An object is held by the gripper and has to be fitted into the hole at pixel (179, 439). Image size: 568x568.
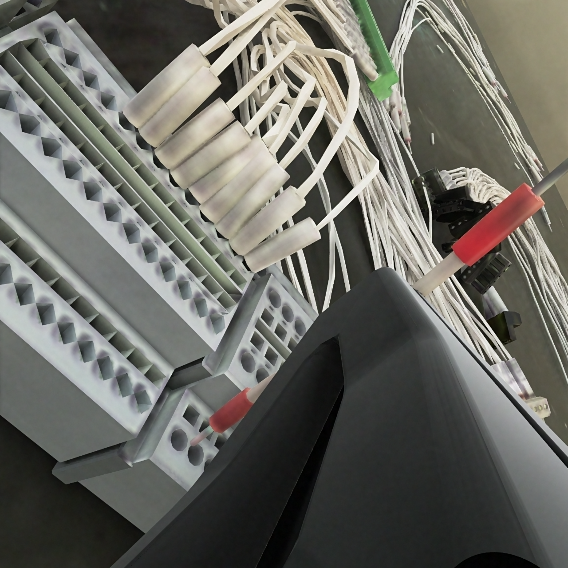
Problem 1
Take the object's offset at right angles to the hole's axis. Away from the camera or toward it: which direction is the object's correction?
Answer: Away from the camera.
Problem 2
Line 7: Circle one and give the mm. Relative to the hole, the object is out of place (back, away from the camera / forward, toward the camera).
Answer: Forward, toward the camera, 6.0 mm
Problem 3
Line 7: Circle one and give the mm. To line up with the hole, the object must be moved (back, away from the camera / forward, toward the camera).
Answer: Back, away from the camera, 6.0 mm
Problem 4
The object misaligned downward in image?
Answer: Yes
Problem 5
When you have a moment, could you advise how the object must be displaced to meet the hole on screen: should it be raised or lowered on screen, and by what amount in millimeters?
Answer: Raised, 1.4 mm
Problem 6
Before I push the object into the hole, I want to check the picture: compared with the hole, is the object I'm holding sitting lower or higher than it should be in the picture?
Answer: lower
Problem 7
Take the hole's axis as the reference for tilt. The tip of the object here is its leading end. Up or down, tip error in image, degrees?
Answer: Down 14°
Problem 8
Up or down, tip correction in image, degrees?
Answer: Up 14°
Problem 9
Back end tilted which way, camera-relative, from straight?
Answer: Toward the camera.
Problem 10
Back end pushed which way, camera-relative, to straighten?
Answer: Away from the camera.
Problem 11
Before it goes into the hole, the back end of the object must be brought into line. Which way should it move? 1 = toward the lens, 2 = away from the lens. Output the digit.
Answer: 2
